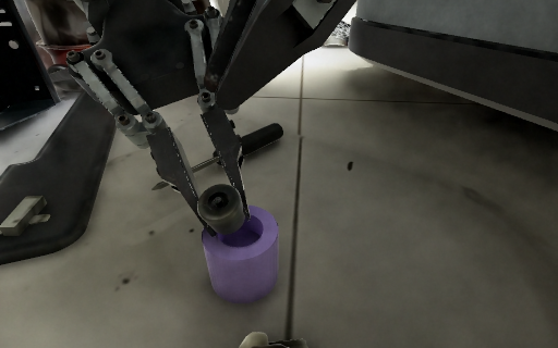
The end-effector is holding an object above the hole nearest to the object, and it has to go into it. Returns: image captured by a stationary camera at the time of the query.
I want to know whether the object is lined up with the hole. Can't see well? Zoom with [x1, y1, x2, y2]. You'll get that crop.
[180, 170, 290, 280]
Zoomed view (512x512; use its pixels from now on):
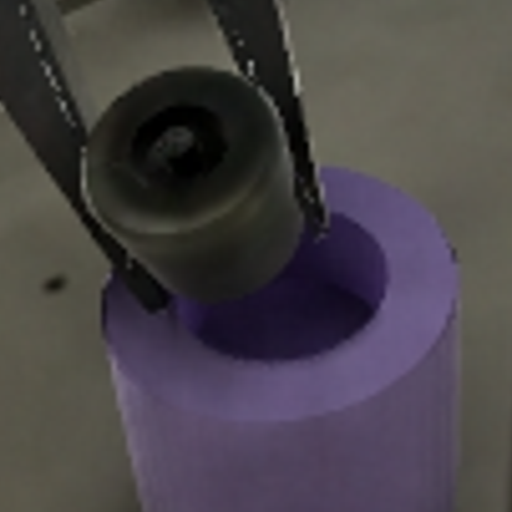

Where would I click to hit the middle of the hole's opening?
(282, 278)

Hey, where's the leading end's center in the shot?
(227, 232)

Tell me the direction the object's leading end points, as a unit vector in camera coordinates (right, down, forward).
[0.11, 0.58, 0.80]

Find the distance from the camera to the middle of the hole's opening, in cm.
14.5 cm

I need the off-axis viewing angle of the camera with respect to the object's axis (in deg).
31°

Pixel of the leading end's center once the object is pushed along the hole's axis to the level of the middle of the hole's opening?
(230, 252)

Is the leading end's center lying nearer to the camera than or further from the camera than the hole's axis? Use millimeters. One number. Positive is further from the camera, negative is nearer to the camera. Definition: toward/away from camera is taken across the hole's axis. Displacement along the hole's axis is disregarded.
5.2

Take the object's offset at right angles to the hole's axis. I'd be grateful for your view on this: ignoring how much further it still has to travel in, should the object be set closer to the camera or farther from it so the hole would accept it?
closer

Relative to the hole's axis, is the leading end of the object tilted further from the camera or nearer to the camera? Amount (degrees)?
further, 18°

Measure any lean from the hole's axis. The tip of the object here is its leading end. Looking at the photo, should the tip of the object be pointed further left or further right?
It should be pointed further left.
